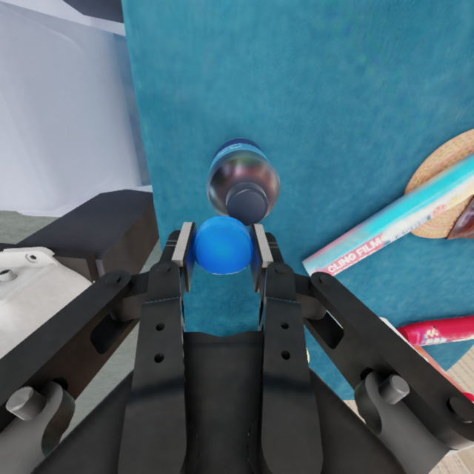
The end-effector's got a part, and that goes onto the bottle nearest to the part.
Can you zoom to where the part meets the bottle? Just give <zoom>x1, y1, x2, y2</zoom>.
<zoom>160, 150, 310, 300</zoom>
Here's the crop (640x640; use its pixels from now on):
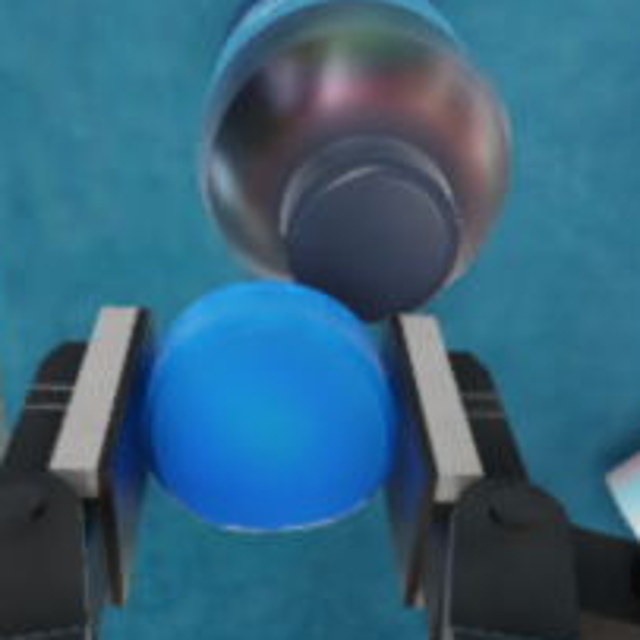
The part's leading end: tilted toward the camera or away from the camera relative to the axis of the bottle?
away
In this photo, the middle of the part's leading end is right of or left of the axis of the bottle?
left
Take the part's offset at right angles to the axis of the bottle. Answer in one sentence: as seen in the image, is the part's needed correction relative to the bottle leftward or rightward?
Its needed correction is rightward.
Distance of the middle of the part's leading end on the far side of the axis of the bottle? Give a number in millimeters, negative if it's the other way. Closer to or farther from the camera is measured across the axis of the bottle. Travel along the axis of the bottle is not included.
13.7
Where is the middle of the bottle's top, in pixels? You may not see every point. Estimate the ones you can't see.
(373, 249)
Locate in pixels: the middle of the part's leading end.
(268, 393)
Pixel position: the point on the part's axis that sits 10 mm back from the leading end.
(268, 422)
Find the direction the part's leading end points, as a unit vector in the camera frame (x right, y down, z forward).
[-0.06, -0.38, 0.92]
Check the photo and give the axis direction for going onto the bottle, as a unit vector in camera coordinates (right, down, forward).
[-0.04, -0.50, 0.86]
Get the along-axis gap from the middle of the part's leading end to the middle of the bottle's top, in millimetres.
17.5
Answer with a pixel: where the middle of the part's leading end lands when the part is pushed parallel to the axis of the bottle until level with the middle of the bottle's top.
(270, 336)
